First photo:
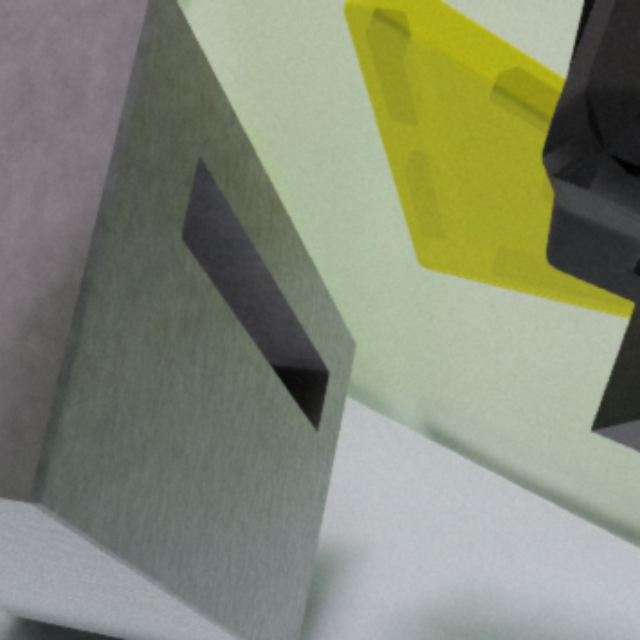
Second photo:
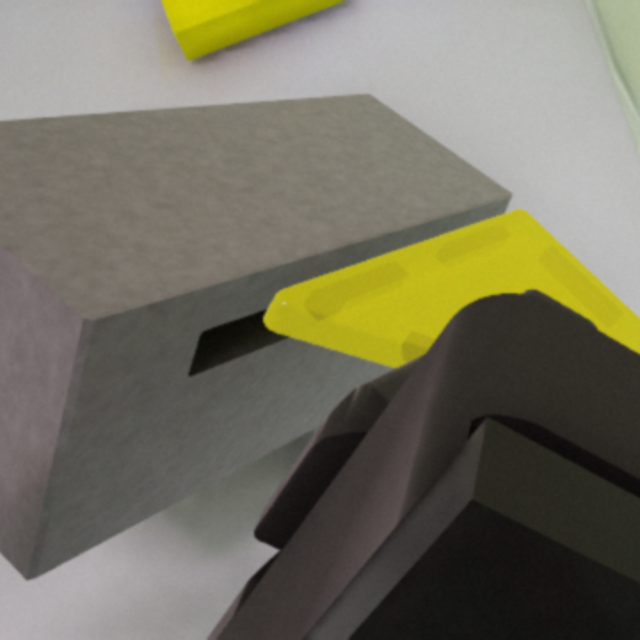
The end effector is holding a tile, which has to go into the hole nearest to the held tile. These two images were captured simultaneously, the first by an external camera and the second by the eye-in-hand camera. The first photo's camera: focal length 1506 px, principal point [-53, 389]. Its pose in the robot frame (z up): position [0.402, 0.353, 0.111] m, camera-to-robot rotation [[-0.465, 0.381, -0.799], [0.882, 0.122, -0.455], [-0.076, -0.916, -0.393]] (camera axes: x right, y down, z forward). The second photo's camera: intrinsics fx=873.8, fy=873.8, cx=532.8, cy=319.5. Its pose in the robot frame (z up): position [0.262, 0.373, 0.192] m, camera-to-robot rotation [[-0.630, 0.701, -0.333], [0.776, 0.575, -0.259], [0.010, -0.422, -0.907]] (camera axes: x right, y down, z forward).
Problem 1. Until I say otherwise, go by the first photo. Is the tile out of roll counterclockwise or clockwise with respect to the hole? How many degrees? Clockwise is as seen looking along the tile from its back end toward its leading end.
clockwise, 1°

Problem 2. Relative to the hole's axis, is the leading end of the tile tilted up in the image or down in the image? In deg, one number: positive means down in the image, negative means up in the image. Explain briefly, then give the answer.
Leading end at [392, 138]
10 mm back along its center line: [474, 155]
If it were straight, that would be at [478, 142]
The difference has a component of 13.4 px down in the image
At about 8.52 px/mm, that's 13.4 / 8.52 = 1.6 mm
Its back end leans asin(1.6 / 10) = 9° that way, so its leading end points up in the image
=> -9

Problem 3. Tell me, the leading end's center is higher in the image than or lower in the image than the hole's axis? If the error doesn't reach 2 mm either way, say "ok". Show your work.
Leading end at [392, 138], hole at [268, 316]
Gap along the axis ≈ 13.1 mm
Pushed straight in, it lands at [287, 133]
Its miss has a component of 183.9 px up in the image
Scale that way ≈ 7.93 px/mm
Offset = 183.9 / 7.93 = 23.2 mm
=> higher

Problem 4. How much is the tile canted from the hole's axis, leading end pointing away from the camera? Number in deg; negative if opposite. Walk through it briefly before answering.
Leading end at [392, 138]
10 mm back along its center line: [474, 155]
If it were straight, that would be at [478, 142]
The difference has a component of 0.6 px closer to the camera
At about 1.41 px/mm, that's 0.6 / 1.41 = 0.4 mm
Its back end leans asin(0.4 / 10) = 2° that way, so its leading end points farther from the camera
=> 2

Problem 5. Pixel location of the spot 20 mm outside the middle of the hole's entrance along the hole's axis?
[429, 333]

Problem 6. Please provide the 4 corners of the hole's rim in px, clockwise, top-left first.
[199, 154], [329, 372], [317, 433], [180, 237]

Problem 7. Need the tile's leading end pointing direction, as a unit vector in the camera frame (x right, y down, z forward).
[-0.84, -0.28, 0.47]

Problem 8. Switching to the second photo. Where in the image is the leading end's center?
[415, 251]

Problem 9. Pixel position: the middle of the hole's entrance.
[350, 296]

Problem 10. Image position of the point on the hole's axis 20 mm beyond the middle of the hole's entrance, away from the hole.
[428, 357]

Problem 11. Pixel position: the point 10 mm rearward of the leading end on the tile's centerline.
[456, 291]

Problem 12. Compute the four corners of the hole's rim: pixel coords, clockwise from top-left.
[201, 331], [465, 240], [450, 273], [187, 377]

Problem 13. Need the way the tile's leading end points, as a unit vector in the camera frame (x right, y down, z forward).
[-0.71, -0.69, 0.16]

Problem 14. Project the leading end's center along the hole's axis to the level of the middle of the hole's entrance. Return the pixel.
[359, 209]

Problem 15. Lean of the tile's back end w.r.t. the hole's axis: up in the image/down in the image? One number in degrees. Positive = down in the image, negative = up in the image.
7

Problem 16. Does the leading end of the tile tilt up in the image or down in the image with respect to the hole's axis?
up

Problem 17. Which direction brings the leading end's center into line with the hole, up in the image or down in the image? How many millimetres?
down, 13.5 mm
